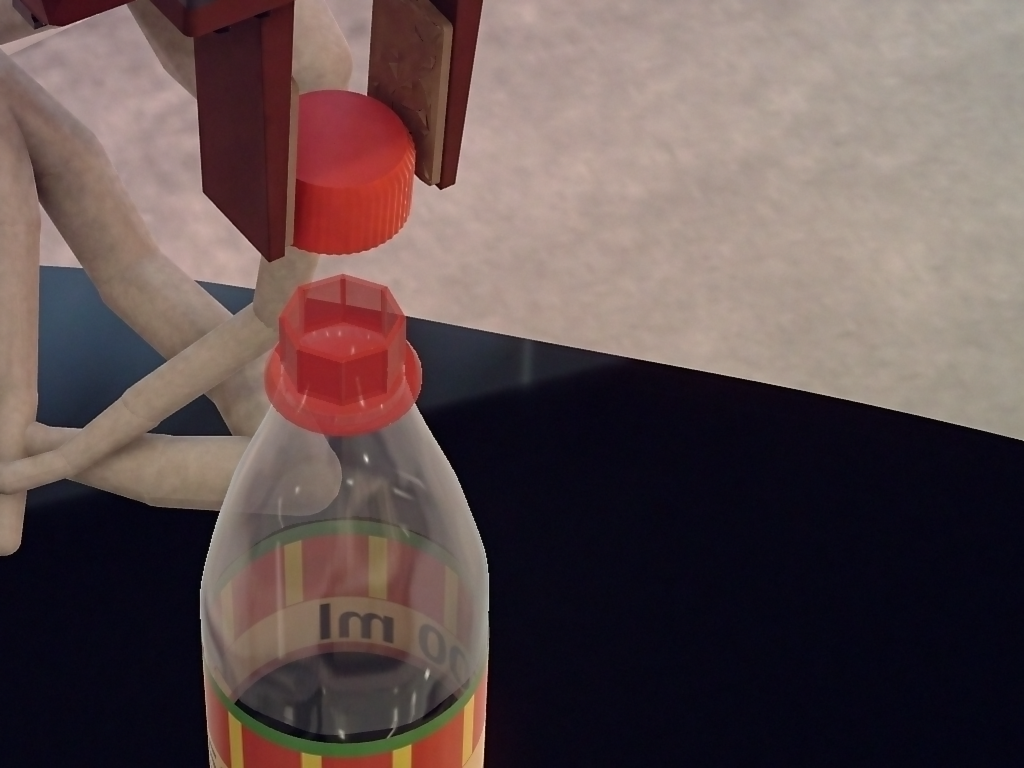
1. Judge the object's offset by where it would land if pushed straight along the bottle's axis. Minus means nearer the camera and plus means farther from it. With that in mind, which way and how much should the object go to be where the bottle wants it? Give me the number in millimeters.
-2.6 mm
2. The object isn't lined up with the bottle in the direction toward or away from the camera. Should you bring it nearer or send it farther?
Nearer
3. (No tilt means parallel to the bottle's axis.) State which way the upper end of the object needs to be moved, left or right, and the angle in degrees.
Left, 3 degrees
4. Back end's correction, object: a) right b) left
b
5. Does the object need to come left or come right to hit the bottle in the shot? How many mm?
Right, 1.7 mm
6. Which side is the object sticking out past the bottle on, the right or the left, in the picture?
left
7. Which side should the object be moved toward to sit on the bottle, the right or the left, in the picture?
right
